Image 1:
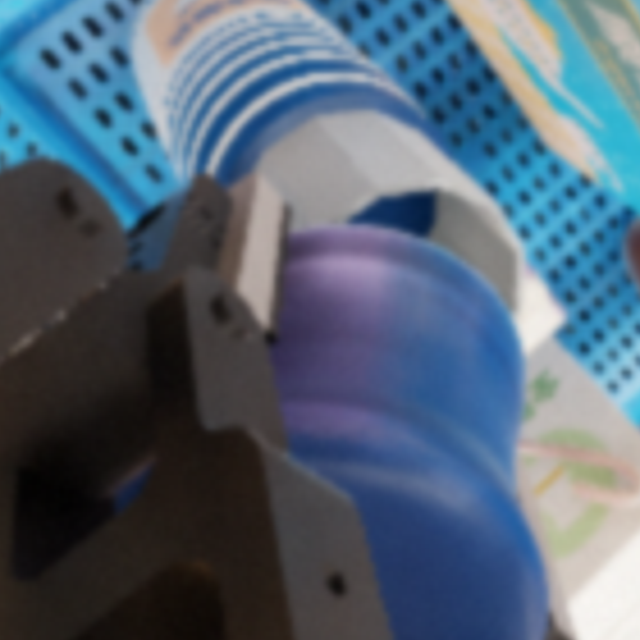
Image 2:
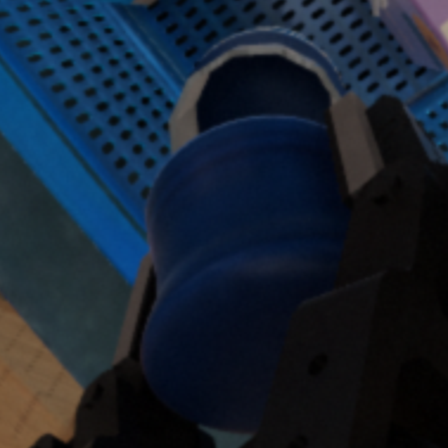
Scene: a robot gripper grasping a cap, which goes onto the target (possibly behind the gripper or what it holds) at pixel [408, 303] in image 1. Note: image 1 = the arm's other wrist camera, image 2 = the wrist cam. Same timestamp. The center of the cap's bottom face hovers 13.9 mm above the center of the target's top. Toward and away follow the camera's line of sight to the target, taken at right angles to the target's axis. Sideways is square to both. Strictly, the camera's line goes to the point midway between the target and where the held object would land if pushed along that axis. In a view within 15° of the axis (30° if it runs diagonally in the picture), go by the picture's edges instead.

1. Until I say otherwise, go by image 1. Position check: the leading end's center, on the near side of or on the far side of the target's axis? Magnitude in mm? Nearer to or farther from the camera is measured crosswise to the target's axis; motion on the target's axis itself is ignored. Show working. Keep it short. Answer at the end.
Leading end at (354, 369), target at (408, 303)
Gap along the axis ≈ 13.9 mm
Pushed straight on, it lands at (326, 319)
Its miss has a component of 34.3 px to the near side
Scale that way ≈ 5.54 px/mm
Offset = 34.3 / 5.54 = 6.2 mm
Final answer: Near side, 6.2 mm

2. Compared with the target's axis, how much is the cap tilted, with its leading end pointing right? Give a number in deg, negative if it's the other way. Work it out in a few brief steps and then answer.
Leading end at (354, 369)
10 mm back along its center line: (344, 424)
If it were straight, that would be at (378, 411)
The difference has a component of 35.5 px left
At about 8.13 px/mm, that's 35.5 / 8.13 = 4.4 mm
Its back end leans asin(4.4 / 10) = 26° that way, so its leading end points right
Final answer: 26
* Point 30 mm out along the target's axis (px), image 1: (490, 414)
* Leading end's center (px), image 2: (261, 214)
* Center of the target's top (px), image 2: (259, 138)
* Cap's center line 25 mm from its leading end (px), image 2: (282, 306)
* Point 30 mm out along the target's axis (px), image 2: (254, 168)
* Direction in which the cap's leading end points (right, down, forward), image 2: [-0.17, -0.70, 0.70]
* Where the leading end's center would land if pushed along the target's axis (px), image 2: (263, 196)
